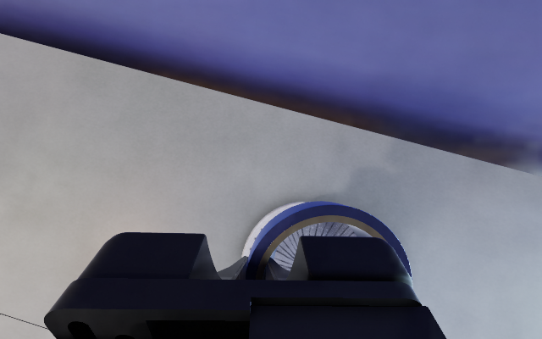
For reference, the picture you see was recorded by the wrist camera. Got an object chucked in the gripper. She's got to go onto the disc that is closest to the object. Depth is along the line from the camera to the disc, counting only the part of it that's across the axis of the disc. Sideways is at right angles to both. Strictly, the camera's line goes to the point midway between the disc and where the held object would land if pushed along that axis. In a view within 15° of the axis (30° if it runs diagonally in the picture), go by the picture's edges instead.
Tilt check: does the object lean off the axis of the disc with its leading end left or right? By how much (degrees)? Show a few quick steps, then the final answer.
Leading end at (319, 271)
10 mm back along its center line: (323, 277)
If it were straight, that would be at (322, 276)
The difference has a component of 0.1 px right
At about 1.57 px/mm, that's 0.1 / 1.57 = 0.1 mm
Its tail end leans asin(0.1 / 10) = 1° that way, so its leading end points left
Answer: left, 1 degree

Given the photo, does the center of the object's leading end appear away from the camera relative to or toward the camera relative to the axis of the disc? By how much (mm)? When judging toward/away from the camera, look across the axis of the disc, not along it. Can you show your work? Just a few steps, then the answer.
Leading end at (319, 271), disc at (307, 270)
Gap along the axis ≈ 21.3 mm
Pushed straight on, it lands at (314, 263)
Its miss has a component of 2.0 px toward the camera
Scale that way ≈ 1.36 px/mm
Offset = 2.0 / 1.36 = 1.5 mm
Answer: toward, 1.5 mm

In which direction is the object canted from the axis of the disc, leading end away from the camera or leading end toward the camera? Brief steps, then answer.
If it were straight, the object would be seen about 18° from end-on
It's seen about 25° from end-on
Its tail end leans 25 - 18 = 7° away from the camera, so its leading end points toward the camera
Answer: toward
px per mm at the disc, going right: 1.3
